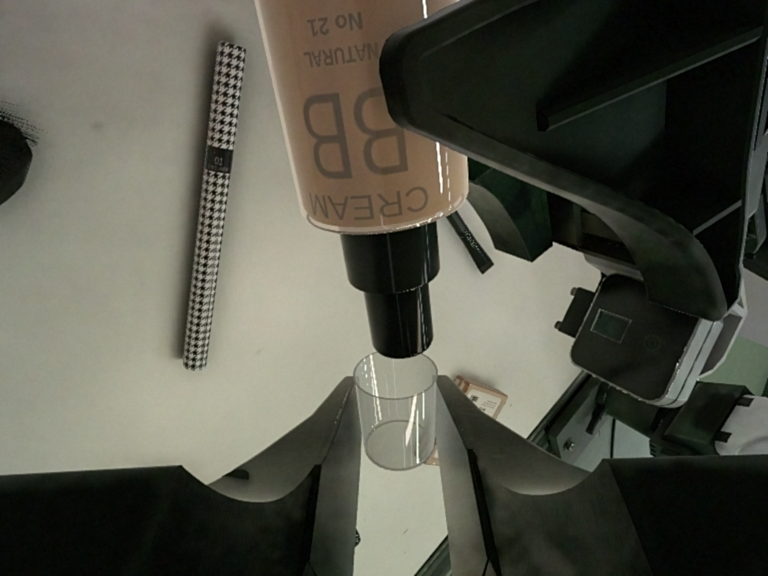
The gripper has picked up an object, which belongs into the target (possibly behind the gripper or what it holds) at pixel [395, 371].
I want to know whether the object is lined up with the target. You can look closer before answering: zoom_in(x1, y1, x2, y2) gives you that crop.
zoom_in(200, 80, 560, 440)
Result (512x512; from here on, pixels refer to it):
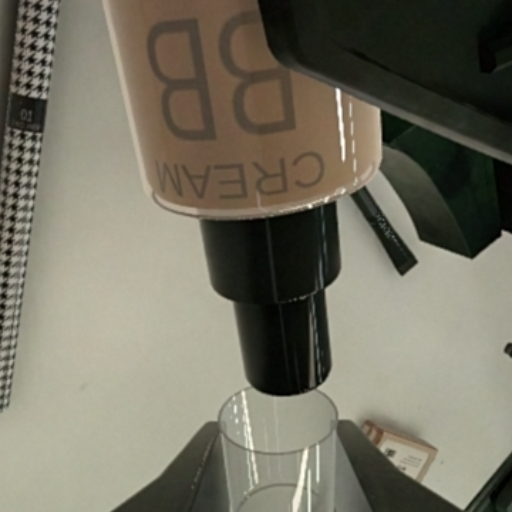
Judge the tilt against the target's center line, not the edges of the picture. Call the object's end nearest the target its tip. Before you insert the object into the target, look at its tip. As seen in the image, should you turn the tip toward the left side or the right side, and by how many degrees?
The left side, 4 degrees
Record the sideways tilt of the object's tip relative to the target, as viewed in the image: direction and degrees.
Right, 4°
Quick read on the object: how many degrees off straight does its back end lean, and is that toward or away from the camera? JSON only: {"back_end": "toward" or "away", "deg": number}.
{"back_end": "toward", "deg": 2}
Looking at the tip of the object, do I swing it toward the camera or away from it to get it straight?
Toward
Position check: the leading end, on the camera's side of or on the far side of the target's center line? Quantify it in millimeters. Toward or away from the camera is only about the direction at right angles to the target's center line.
far side, 1.7 mm
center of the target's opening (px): (277, 414)
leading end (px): (288, 373)
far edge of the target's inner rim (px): (276, 382)
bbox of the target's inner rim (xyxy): [220, 382, 335, 451]
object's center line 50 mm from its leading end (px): (252, 99)
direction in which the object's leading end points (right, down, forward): [0.13, 0.88, 0.46]
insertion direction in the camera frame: [0.05, 0.90, 0.44]
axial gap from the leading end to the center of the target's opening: 7.9 mm
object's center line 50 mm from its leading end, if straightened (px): (277, 94)
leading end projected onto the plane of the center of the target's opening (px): (290, 408)
